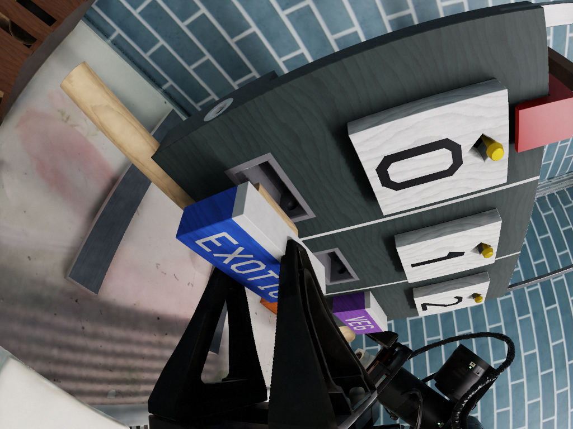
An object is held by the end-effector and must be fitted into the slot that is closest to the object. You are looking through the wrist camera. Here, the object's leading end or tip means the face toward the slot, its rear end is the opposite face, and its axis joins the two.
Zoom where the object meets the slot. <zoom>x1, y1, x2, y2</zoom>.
<zoom>160, 140, 360, 340</zoom>
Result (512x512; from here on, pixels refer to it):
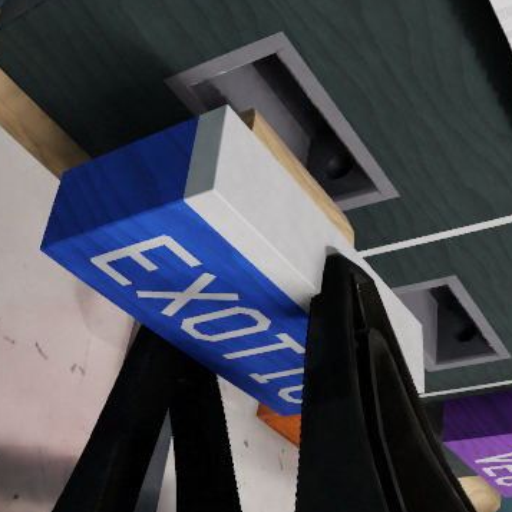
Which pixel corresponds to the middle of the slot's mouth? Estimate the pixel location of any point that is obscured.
(288,140)
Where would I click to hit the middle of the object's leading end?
(271,176)
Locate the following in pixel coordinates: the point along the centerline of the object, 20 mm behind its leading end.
(263,259)
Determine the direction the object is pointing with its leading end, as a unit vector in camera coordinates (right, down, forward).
[0.03, -0.78, 0.62]
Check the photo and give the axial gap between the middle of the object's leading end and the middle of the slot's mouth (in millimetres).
7.7
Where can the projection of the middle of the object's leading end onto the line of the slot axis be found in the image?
(282,168)
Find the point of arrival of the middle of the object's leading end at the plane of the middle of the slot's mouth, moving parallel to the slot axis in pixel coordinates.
(277,149)
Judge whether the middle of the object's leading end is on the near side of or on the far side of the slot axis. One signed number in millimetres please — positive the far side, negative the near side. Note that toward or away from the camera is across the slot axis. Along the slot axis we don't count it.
3.3
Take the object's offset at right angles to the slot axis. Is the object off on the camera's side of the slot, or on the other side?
the other side
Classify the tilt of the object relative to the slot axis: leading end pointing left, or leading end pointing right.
Left
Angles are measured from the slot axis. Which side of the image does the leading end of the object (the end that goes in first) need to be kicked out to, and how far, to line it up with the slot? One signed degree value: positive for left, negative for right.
-4.7°
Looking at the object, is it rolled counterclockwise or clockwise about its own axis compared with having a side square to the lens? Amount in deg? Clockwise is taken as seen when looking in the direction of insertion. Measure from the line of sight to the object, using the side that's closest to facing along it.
35.0° counterclockwise
